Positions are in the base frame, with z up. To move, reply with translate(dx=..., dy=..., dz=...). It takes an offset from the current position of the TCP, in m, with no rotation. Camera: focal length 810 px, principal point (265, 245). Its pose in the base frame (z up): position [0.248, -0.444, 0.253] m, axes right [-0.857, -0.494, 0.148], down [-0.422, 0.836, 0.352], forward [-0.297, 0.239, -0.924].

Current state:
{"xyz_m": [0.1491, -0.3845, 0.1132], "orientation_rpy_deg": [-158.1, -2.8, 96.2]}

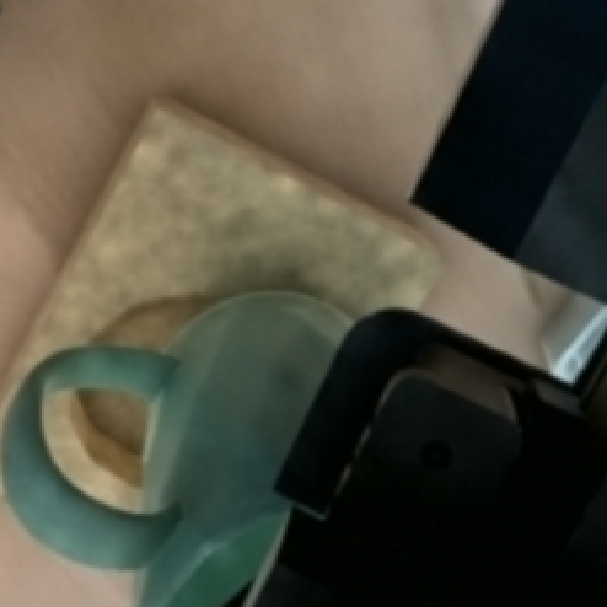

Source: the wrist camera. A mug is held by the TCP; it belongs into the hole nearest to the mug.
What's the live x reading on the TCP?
0.1491

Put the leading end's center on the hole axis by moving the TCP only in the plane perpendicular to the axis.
translate(dx=0.0176, dy=0.0173, dz=0.0000)

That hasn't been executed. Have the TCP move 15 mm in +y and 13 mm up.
translate(dx=0.0000, dy=0.0150, dz=0.0130)
